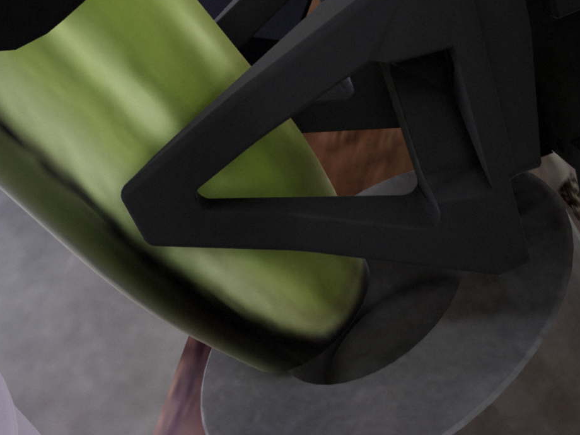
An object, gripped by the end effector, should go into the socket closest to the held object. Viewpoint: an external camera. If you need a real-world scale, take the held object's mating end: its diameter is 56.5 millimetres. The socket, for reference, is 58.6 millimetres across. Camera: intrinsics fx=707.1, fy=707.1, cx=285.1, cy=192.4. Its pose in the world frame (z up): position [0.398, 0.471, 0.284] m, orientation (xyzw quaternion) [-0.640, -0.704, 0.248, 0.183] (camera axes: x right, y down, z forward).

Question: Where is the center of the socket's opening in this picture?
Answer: (365, 297)

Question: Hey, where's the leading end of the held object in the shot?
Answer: (307, 309)

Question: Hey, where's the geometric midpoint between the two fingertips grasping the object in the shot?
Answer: (142, 159)

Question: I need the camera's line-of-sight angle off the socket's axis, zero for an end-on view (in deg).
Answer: 56 deg

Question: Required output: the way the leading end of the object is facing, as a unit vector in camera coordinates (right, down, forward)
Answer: [0.61, 0.69, 0.39]

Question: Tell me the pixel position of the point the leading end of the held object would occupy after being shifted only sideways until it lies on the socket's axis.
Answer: (360, 290)

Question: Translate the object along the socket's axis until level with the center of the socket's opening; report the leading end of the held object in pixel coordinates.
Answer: (312, 316)

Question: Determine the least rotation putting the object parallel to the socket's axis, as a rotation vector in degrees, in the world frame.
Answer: [-3, -1, -2]

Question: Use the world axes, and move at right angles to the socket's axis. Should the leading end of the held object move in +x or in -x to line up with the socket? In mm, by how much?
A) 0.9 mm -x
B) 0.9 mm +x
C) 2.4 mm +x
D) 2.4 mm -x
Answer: D

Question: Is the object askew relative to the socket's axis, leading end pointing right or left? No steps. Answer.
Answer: right

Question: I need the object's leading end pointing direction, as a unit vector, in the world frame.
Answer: [0.26, 0.60, -0.76]

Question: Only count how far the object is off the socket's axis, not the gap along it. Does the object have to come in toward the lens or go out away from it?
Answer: in

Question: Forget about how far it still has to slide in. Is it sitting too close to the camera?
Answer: No
